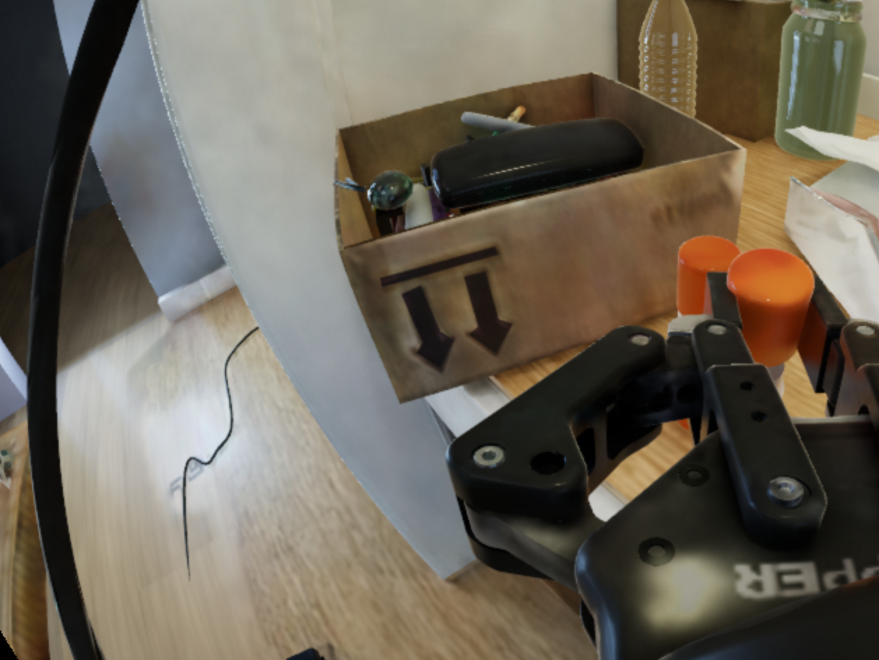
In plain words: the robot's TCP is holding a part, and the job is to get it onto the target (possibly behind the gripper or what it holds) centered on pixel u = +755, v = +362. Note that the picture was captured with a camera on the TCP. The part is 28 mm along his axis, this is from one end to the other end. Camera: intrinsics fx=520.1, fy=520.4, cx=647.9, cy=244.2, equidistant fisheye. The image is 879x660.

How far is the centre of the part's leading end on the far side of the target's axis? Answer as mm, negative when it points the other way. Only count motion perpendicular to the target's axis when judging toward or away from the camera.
-5
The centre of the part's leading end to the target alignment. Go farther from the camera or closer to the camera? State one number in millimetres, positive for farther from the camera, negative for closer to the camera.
5
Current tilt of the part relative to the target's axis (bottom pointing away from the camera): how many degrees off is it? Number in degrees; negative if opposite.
4.2
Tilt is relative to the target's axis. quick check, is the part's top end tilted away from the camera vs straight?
no
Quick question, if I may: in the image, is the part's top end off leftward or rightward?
It is off 1.8° rightward.
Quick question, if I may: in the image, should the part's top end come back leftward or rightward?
It should come back 1.8° leftward.
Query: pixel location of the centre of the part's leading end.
(759, 336)
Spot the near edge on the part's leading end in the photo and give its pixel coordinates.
(753, 367)
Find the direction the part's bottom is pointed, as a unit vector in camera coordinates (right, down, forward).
[0.00, 0.79, 0.62]
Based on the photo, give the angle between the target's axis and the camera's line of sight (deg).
44.4
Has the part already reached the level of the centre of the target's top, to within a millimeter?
no
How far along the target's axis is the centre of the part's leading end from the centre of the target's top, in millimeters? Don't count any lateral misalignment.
17 mm
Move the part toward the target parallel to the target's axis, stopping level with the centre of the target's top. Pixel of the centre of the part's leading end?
(753, 371)
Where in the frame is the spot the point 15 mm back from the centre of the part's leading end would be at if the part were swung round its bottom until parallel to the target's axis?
(765, 301)
